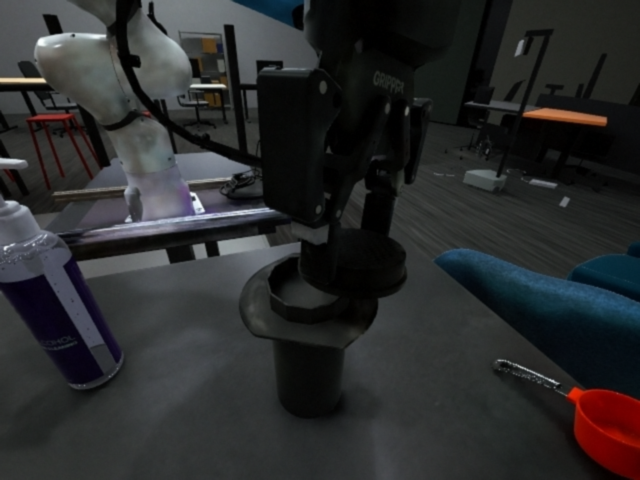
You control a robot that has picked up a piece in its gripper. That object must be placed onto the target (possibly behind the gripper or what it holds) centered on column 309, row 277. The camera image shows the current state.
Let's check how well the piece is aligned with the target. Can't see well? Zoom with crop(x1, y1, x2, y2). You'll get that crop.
crop(200, 160, 520, 480)
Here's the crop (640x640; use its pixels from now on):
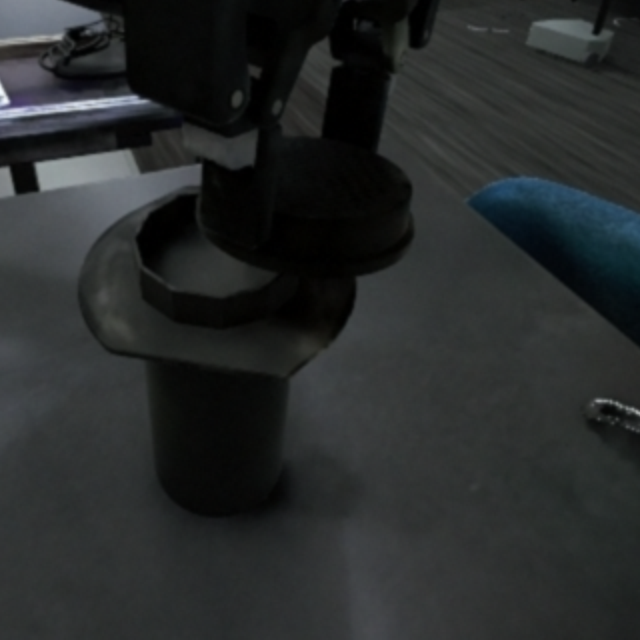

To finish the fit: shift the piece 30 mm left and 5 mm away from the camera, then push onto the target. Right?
Not yet. Swing the piece's top 3° left and 8° toward the camera, pivoting on its leading end. Then make that move, and push it straight on.
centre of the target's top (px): [218, 235]
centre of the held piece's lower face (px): [302, 217]
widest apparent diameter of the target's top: 171 px
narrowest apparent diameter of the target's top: 109 px
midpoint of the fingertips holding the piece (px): [292, 211]
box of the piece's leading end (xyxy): [196, 173, 412, 280]
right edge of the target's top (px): [304, 240]
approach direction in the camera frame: [-0.02, 0.86, 0.52]
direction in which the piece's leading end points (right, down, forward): [-0.07, 0.92, 0.39]
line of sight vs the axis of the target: 51°
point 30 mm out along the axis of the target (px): [218, 166]
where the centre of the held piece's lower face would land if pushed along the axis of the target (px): [299, 248]
